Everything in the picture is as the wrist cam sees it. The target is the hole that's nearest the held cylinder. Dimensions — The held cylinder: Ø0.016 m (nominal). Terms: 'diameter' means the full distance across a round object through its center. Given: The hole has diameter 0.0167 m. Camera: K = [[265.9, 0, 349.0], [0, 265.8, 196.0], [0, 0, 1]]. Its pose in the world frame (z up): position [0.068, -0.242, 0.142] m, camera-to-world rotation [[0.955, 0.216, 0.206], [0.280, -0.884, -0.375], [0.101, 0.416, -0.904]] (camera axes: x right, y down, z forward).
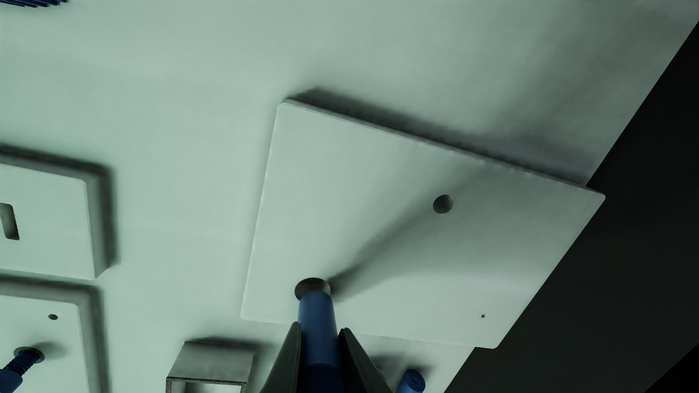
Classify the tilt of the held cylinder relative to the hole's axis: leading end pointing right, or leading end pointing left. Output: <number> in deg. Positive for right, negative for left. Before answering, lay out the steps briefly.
Leading end at [315, 306]
30 mm back along its center line: [317, 347]
If it were straight, that would be at [314, 370]
The difference has a component of 1.6 px right
At about 2.79 px/mm, that's 1.6 / 2.79 = 0.6 mm
Its rear end leans asin(0.6 / 30) = 1° that way, so its leading end points left
=> -1
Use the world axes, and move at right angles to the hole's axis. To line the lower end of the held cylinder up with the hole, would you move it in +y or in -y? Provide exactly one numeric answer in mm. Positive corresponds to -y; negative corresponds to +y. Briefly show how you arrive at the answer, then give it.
Move right ≈ -1.8 mm, along [0.98, 0.21, 0.00]
Move away from the camera ≈ -4.1 mm, along [0.21, -0.98, 0.00]
y: -1.8 × 0.21 + -4.1 × -0.98 = 3.6 mm
=> -3.6
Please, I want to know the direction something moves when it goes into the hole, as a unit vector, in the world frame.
[0.00, 0.00, -1.00]
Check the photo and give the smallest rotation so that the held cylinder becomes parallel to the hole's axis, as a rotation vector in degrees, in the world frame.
[20, 3, 0]
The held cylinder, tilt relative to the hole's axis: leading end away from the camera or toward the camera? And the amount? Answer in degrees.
Away, 20°
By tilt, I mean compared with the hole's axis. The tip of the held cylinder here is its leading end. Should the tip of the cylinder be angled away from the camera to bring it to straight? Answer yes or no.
no
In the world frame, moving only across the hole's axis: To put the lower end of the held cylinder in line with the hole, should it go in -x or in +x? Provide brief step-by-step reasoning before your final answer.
Move right ≈ -1.8 mm, along [0.98, 0.21, 0.00]
Move away from the camera ≈ -4.1 mm, along [0.21, -0.98, 0.00]
x: -1.8 × 0.98 + -4.1 × 0.21 = -2.6 mm
=> -x
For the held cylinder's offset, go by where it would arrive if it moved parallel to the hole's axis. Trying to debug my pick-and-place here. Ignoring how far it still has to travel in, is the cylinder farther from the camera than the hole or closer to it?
Farther
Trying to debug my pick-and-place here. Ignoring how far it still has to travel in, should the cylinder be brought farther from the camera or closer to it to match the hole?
Closer
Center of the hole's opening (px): [312, 291]
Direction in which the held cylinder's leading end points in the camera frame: [-0.14, -0.08, 0.99]
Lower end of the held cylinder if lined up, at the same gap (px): [312, 299]
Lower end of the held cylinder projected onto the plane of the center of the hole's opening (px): [316, 297]
